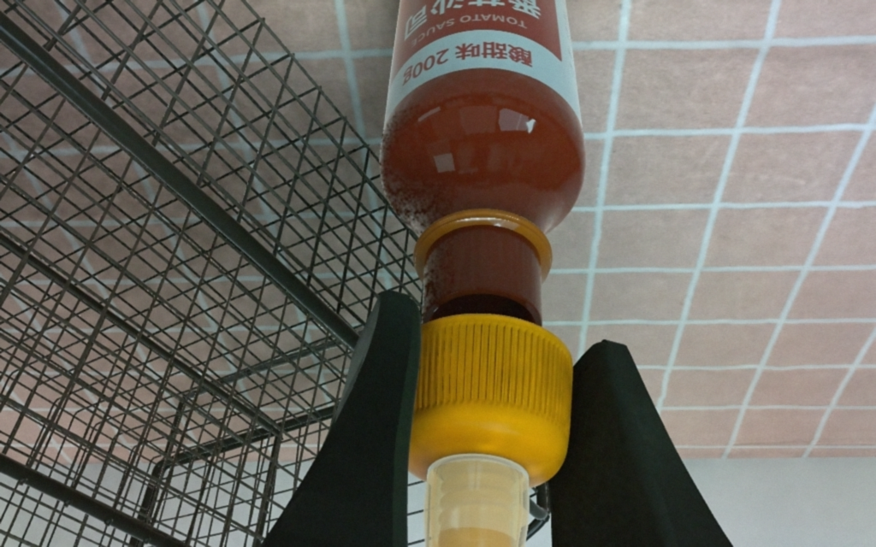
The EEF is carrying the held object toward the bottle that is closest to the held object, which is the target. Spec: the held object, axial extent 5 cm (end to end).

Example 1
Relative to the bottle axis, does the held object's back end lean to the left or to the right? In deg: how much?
left, 2 degrees
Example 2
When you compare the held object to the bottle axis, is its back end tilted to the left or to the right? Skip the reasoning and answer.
left
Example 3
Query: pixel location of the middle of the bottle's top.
x=481, y=328
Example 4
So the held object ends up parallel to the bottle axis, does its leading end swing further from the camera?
yes
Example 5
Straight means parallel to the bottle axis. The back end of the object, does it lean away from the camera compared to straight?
Yes
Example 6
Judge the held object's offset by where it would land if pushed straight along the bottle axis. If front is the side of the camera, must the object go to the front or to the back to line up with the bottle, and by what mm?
To the back, 5.9 mm.
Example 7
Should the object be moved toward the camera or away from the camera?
away from the camera
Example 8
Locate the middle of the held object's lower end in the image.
x=483, y=361
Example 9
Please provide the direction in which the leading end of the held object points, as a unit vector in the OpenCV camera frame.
[0.07, -0.80, 0.60]
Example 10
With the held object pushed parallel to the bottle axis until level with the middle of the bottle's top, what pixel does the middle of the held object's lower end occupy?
x=483, y=309
